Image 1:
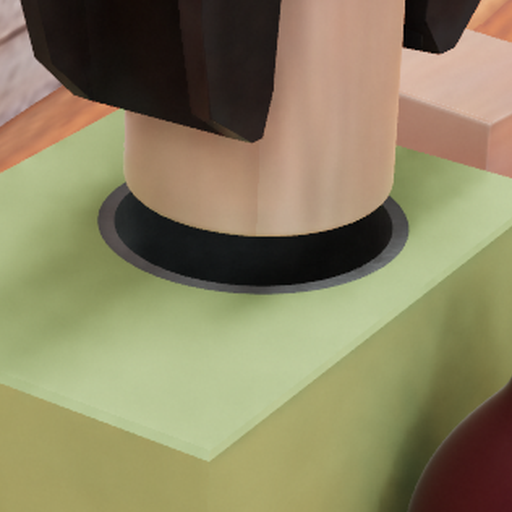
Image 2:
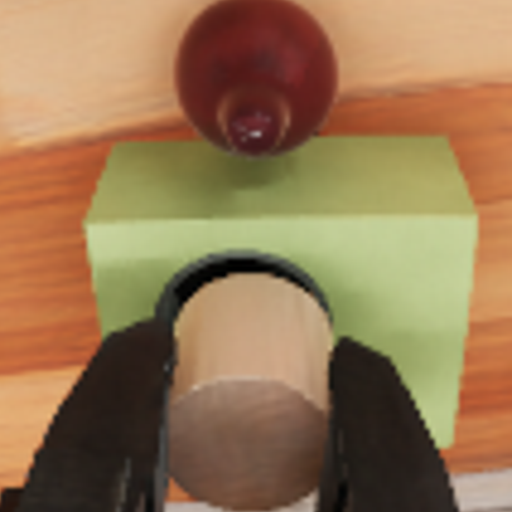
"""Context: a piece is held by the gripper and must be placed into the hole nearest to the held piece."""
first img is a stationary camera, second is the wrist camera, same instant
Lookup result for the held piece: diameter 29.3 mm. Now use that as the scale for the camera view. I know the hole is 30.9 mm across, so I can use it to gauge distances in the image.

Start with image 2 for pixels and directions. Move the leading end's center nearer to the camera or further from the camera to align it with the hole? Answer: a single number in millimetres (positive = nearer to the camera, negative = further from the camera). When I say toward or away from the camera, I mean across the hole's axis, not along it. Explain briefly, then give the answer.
Image 2: leading end at (252, 340), hole at (243, 328)
Image 1: leading end at (258, 178), hole at (253, 221)
Let g be the gap along the axis, d the offset away from image 2's camera, and s the offset to the right in image 2
s ≈ 2.0 mm
In image 2 it looks 2.1 mm out along the axis: 0.57 g + 0.82 d - 0.01 s = 2.1
In image 1 it looks 4.6 mm out along the axis: 0.9 g + 0.27 d - 0.35 s = 4.6
Solving: g = 6.5 mm, d = -1.9 mm
Answer: -1.9
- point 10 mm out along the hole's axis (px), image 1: (256, 138)
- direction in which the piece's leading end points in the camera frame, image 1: [-0.05, 0.92, 0.40]
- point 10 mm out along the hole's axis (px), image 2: (240, 359)
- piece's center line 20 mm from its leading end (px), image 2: (248, 409)
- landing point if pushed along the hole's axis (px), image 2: (253, 320)
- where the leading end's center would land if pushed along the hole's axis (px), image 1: (256, 232)
